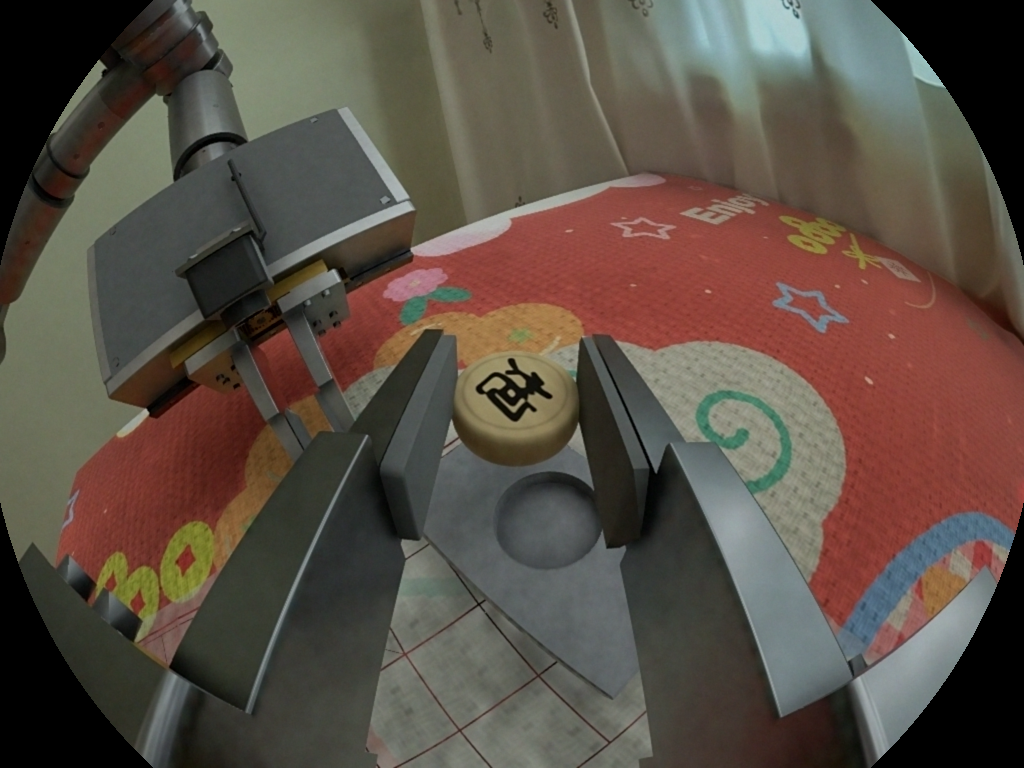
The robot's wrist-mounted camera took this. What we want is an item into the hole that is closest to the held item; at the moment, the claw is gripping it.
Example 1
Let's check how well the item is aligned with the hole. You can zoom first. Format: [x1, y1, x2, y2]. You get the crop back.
[400, 300, 710, 610]
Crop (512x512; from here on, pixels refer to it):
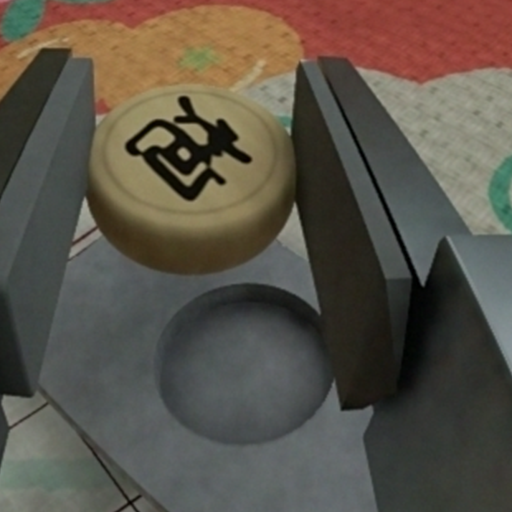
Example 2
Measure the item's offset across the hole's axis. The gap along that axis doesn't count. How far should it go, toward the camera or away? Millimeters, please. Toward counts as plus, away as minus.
+12.9 mm
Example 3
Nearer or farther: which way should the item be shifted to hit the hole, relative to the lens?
Nearer
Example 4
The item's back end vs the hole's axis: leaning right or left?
Right
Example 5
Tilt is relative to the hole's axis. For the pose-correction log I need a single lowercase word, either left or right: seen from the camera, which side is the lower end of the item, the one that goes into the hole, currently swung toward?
left
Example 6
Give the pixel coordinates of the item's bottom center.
(190, 201)
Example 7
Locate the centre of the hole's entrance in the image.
(244, 358)
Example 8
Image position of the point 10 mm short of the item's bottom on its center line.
(191, 151)
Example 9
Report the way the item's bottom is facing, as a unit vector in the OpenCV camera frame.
[-0.01, 0.72, 0.69]
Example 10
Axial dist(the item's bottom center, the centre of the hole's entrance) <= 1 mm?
No
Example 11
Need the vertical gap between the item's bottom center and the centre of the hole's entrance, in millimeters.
25.8 mm
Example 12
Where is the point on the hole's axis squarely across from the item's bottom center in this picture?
(231, 270)
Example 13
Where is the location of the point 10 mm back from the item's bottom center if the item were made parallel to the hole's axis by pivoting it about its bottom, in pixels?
(179, 150)
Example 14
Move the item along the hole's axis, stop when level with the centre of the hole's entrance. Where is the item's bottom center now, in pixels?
(209, 297)
